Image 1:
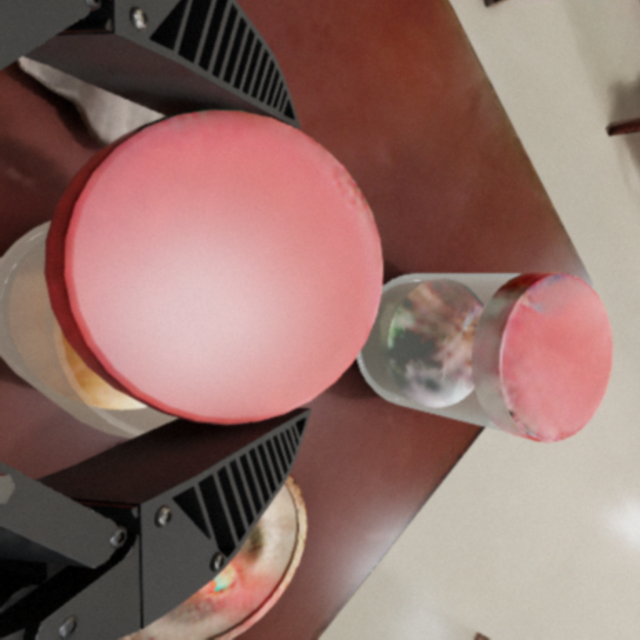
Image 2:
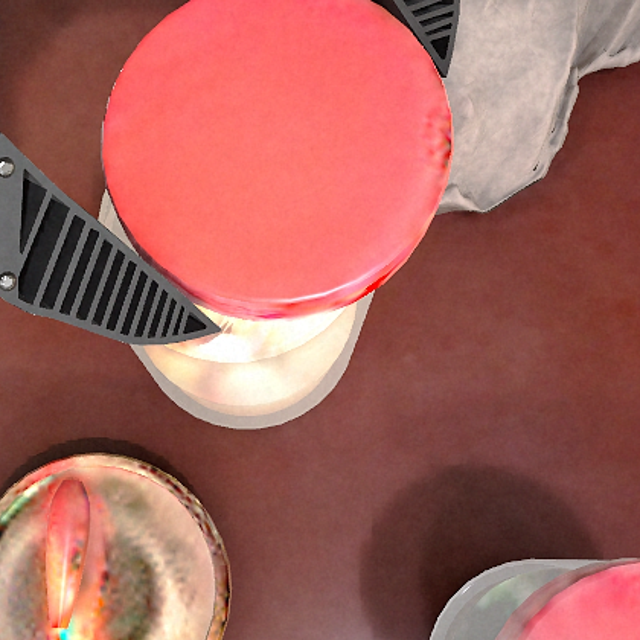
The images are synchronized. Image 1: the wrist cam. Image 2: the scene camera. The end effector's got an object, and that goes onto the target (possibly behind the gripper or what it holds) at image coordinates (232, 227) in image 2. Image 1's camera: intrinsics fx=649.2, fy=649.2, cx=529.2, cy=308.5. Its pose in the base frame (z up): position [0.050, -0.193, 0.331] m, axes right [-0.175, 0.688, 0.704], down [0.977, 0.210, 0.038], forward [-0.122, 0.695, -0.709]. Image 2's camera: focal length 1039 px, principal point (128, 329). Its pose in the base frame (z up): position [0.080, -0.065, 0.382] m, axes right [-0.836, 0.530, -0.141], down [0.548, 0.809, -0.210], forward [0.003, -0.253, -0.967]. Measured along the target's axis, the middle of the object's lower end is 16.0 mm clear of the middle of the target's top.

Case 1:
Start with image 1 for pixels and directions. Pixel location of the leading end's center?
(224, 268)

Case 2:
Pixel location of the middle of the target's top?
(201, 321)

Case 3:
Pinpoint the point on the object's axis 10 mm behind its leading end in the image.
(241, 269)

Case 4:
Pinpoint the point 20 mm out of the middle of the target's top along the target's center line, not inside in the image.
(230, 325)

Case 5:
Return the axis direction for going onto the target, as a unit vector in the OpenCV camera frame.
[-0.70, -0.04, 0.71]

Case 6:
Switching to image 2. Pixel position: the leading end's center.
(273, 161)

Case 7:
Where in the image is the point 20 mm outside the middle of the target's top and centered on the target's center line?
(228, 199)

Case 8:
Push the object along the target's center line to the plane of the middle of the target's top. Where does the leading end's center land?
(273, 186)

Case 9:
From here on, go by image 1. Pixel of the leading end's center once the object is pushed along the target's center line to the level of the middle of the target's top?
(202, 269)

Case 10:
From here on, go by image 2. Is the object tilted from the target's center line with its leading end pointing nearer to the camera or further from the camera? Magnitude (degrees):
further, 1°

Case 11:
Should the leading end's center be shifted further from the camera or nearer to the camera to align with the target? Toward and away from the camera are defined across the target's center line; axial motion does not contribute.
nearer

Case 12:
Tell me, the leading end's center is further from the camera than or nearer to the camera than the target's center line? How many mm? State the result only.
further, 9.2 mm

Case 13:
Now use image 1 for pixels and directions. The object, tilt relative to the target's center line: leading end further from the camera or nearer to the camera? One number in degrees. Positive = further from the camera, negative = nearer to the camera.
-1
